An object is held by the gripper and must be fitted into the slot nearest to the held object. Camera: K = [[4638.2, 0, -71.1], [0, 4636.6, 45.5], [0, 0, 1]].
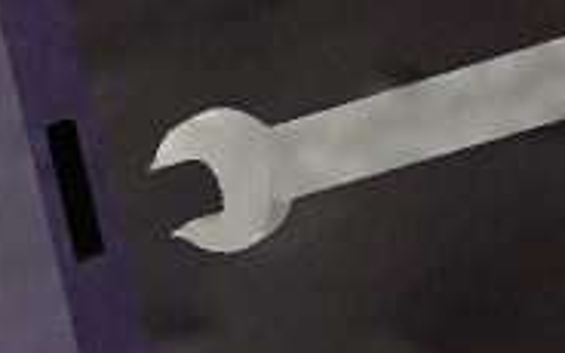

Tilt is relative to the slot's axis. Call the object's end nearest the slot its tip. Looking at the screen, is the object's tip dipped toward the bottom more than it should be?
Yes
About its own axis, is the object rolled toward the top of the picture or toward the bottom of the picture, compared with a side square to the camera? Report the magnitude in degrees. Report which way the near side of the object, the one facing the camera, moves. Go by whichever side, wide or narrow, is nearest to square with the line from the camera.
down, 7 degrees
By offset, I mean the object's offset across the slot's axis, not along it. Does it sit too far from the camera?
Yes.
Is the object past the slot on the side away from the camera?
Yes
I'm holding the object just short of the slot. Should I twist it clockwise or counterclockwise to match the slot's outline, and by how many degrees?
Clockwise, 4 degrees.
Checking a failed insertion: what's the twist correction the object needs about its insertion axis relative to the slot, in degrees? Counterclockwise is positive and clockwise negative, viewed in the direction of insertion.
-4°
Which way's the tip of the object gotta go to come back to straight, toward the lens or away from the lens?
Toward
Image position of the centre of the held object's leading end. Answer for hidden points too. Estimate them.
(169, 196)
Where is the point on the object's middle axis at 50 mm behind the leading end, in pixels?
(537, 86)
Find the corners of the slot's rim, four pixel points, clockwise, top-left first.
(44, 126), (73, 115), (105, 252), (77, 265)
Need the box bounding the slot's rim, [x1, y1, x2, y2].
[44, 115, 105, 265]
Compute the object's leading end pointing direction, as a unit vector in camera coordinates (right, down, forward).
[-0.73, 0.25, 0.64]
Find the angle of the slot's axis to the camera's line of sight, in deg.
53 degrees
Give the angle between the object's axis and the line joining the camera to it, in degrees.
53 degrees
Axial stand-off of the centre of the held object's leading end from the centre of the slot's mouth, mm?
10.4 mm
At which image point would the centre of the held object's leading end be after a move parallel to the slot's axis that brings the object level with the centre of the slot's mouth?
(95, 206)
